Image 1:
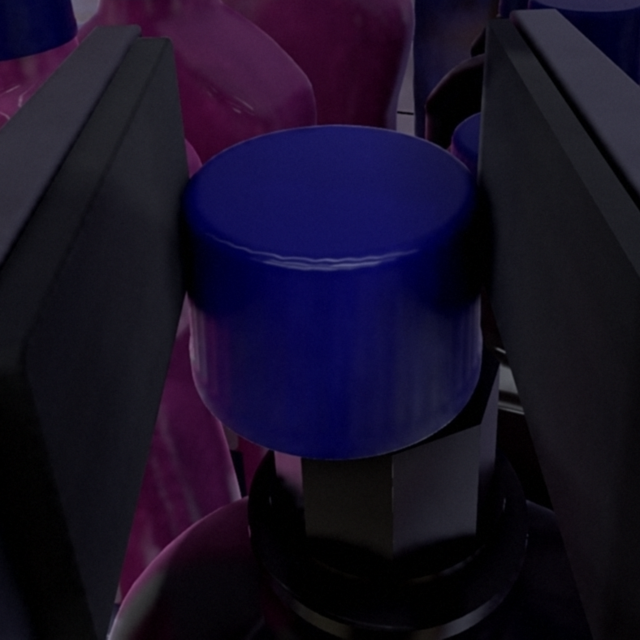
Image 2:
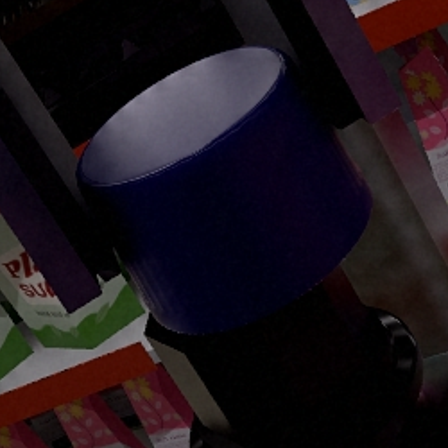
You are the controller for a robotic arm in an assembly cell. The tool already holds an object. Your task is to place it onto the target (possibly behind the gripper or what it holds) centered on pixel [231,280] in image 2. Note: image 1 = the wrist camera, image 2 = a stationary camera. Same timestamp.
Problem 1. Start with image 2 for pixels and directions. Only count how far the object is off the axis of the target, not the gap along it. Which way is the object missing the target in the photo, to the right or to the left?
It's missing it to the right.
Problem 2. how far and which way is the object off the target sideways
4.8 mm right
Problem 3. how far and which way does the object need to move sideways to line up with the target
4.8 mm left
